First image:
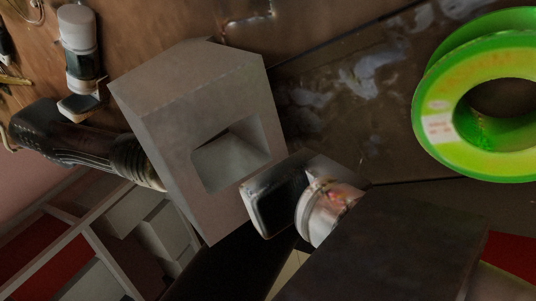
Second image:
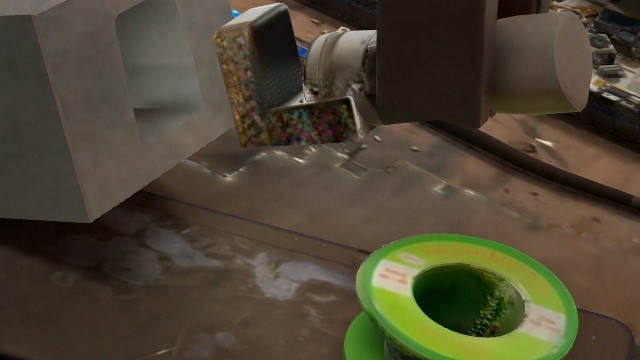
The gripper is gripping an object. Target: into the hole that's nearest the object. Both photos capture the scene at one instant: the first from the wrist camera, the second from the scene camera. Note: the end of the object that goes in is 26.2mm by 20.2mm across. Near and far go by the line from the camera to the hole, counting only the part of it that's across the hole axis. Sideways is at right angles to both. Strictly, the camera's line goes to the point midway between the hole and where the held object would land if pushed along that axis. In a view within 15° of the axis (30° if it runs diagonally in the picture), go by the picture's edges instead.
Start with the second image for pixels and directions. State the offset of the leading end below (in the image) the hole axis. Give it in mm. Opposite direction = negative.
2.7
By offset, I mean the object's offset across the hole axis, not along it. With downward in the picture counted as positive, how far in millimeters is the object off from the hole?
+2.7 mm
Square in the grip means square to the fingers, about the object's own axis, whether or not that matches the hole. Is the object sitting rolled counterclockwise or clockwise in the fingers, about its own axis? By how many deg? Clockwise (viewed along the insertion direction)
clockwise, 0.7 degrees
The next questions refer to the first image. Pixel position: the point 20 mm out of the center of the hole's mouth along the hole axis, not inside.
(263, 177)
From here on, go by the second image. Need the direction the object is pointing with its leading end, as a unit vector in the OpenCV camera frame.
[-0.85, 0.05, 0.52]
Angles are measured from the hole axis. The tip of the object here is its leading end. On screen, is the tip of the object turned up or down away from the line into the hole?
down
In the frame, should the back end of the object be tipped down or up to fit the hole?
down
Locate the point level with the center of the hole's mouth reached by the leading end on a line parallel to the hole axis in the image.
(153, 77)
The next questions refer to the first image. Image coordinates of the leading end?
(277, 186)
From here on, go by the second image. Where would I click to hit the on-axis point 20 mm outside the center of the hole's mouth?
(230, 64)
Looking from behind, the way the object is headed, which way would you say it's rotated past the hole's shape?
Clockwise.
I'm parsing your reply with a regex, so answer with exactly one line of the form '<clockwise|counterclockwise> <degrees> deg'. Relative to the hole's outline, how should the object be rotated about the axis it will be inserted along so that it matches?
counterclockwise 1.9 deg
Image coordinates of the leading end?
(242, 76)
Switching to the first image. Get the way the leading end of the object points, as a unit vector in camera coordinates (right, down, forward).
[-0.50, -0.30, 0.81]
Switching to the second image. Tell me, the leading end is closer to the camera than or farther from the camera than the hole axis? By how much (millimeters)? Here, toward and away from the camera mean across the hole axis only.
closer, 2.0 mm
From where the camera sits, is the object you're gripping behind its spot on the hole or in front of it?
In front
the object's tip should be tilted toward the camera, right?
no
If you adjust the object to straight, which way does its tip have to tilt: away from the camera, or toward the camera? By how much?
Away from the camera, 3.7 degrees
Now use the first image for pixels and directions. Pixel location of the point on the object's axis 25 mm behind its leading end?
(327, 223)
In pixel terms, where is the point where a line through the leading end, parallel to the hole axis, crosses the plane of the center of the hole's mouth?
(239, 158)
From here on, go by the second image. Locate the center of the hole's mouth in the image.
(159, 65)
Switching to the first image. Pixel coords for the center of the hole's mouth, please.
(233, 155)
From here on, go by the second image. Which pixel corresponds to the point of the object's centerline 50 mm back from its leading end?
(453, 56)
